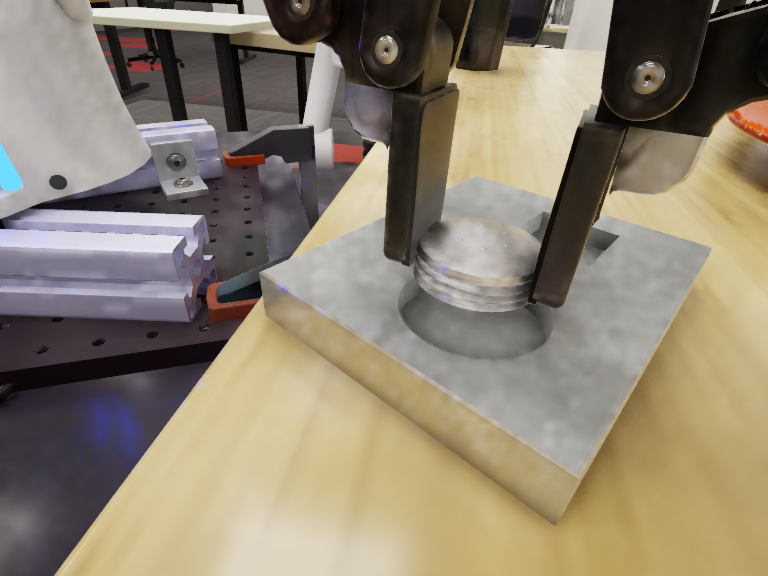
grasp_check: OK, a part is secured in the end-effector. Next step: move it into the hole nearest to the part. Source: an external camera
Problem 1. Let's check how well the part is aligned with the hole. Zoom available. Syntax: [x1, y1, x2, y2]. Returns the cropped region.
[370, 150, 650, 430]
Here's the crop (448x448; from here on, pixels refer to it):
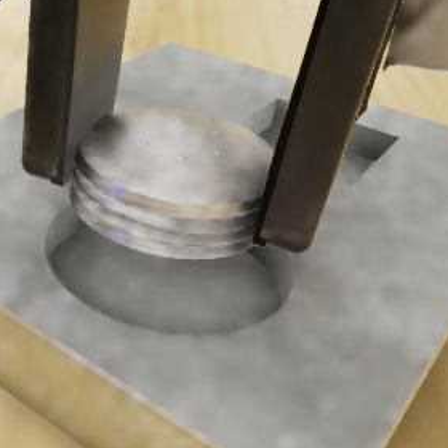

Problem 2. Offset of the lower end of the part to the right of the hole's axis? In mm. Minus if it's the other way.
-1

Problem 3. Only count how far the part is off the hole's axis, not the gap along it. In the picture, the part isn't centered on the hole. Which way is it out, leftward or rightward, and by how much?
Leftward, 1 mm

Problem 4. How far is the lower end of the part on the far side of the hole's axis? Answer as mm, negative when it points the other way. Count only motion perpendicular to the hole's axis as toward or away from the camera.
8

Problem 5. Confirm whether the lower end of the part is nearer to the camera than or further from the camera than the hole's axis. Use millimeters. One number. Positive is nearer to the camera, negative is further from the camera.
-8
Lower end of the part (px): [168, 199]
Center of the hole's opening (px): [166, 249]
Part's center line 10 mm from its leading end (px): [179, 141]
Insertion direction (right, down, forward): [-0.03, 0.83, 0.56]
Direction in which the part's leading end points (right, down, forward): [-0.05, 0.83, 0.56]
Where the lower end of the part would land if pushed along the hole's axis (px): [164, 220]
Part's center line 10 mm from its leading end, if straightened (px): [179, 141]
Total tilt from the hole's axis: 0.9°
